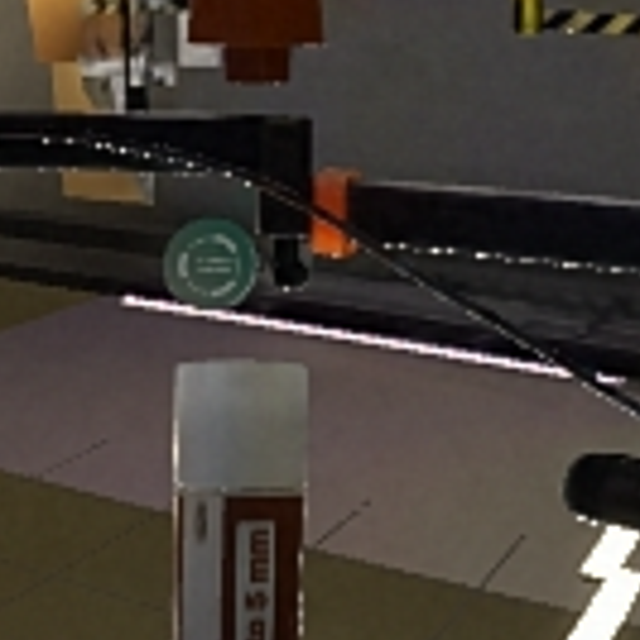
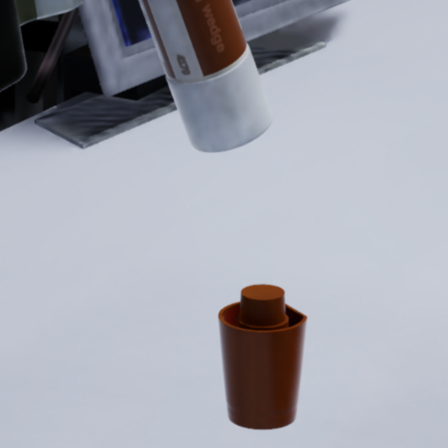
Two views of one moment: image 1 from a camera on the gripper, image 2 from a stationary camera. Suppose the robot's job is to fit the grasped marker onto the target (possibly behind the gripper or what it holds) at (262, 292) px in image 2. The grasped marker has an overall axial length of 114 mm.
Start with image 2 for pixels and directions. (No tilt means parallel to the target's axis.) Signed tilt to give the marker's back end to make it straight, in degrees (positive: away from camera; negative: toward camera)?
+11°
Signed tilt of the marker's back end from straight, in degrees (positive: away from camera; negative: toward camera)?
-11°
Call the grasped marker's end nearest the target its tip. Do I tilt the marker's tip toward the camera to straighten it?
Yes.
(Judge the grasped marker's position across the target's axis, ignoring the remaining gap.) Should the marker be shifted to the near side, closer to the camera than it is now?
No
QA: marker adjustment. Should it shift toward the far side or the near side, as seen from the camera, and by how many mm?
Far side, 6.3 mm
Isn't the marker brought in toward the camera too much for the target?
Yes
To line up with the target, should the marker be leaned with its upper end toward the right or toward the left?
Its upper end should be leaned toward the right.
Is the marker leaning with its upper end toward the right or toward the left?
Its upper end is leaning toward the left.
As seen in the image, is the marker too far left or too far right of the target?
Too far left
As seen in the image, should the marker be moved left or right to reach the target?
Right
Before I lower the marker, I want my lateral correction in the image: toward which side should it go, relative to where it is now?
The right.
